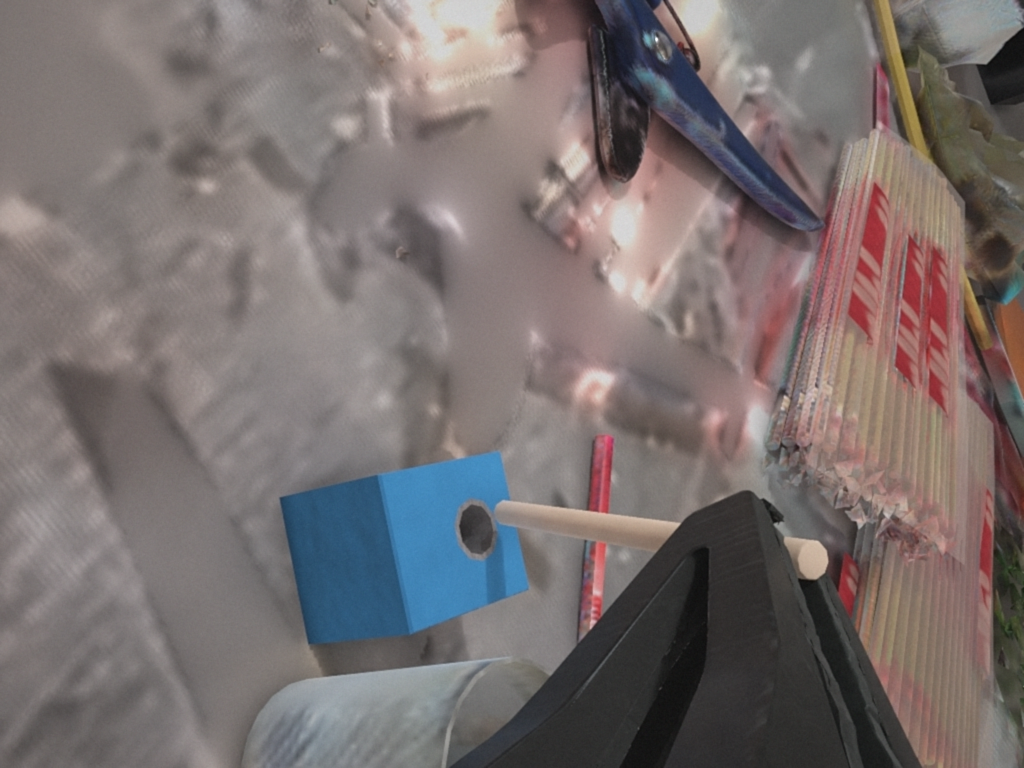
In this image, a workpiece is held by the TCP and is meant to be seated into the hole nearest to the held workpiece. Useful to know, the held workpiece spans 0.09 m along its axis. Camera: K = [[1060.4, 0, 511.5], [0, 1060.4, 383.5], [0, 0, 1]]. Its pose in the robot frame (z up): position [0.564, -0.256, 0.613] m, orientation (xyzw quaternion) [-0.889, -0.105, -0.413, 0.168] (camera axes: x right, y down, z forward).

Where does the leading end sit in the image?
(504, 512)

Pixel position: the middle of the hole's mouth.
(476, 529)

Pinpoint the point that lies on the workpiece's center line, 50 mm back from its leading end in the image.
(637, 533)

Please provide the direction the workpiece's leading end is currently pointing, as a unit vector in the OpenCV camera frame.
[-0.42, 0.05, 0.91]

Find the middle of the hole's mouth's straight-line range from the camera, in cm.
21.1 cm

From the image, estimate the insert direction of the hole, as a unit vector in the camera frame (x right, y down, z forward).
[-0.77, 0.21, 0.60]

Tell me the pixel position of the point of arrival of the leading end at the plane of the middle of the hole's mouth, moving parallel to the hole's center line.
(483, 516)

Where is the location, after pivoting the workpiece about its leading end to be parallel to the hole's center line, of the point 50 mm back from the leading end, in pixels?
(731, 471)

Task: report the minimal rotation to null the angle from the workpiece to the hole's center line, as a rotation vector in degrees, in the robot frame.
[-17, 23, 0]

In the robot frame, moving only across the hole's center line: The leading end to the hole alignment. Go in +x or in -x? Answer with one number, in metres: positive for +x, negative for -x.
-0.0018

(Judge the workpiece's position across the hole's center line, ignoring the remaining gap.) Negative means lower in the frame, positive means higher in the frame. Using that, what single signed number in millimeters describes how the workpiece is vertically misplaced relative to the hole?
+2.3 mm

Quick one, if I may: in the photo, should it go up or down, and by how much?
Down, 2.3 mm

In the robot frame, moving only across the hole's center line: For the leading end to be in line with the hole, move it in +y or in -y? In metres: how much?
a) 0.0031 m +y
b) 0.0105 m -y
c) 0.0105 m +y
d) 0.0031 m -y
d

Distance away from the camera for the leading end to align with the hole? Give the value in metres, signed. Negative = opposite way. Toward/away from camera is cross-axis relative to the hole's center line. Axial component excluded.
-0.0028

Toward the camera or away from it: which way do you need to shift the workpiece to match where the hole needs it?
Toward

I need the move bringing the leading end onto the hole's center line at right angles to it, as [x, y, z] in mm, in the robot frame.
[-1.8, -3.1, 0.0]

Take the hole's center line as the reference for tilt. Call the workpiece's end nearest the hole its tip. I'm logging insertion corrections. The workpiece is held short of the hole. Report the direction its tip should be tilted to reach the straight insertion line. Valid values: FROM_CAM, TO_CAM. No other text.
TO_CAM

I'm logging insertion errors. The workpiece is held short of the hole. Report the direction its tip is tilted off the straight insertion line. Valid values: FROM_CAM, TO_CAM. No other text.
FROM_CAM

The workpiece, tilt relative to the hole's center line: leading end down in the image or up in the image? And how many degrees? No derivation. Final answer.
up, 8°

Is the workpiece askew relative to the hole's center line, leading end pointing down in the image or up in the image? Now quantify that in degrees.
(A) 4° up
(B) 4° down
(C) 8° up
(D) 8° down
C

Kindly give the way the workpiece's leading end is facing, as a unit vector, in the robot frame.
[0.38, 0.29, -0.88]

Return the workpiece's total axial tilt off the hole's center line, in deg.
29°
